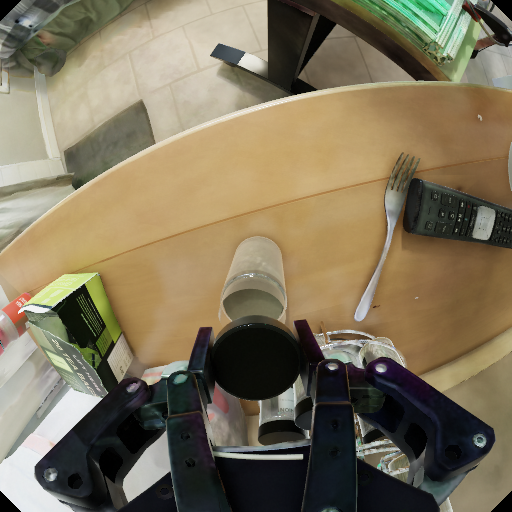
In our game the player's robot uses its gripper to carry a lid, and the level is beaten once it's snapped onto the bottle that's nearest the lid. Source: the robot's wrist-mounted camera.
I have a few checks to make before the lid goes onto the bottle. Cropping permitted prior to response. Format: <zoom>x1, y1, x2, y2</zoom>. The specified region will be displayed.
<zoom>160, 240, 360, 440</zoom>
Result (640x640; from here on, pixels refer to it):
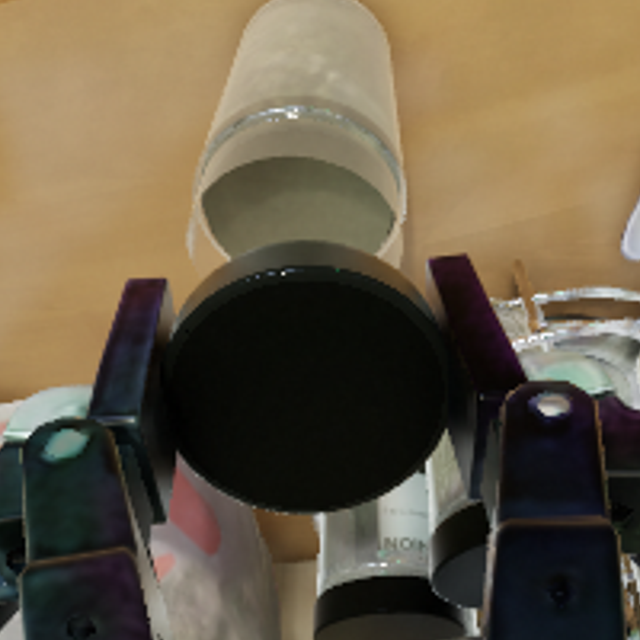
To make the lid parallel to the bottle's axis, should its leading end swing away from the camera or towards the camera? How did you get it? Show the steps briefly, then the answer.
Leading end at (305, 366)
10 mm back along its center line: (306, 397)
If it were straight, that would be at (302, 412)
The difference has a component of 12.9 px towards the camera
At about 4.14 px/mm, that's 12.9 / 4.14 = 3.1 mm
Its back end leans asin(3.1 / 10) = 18° that way, so its leading end points away from the camera
Answer: Towards
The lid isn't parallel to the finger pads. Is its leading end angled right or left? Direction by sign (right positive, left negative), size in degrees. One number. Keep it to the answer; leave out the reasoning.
+1
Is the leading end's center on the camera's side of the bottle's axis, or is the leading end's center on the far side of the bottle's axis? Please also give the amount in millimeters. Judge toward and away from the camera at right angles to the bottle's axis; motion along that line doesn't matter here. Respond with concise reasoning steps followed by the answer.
Leading end at (305, 366), bottle at (297, 211)
Gap along the axis ≈ 34.8 mm
Pushed straight on, it lands at (314, 242)
Its miss has a component of 28.8 px away from the camera
Scale that way ≈ 4.06 px/mm
Offset = 28.8 / 4.06 = 7.1 mm
Answer: Far side, 7.1 mm
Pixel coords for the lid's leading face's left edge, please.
(168, 354)
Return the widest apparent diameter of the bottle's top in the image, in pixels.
188 px
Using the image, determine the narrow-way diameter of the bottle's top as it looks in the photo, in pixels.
153 px
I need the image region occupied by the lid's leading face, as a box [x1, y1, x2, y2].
[168, 239, 441, 474]
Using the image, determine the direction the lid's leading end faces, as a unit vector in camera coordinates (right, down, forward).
[-0.02, -0.08, 1.00]
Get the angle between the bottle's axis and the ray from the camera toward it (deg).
35°
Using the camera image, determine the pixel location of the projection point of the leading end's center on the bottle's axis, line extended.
(284, 334)
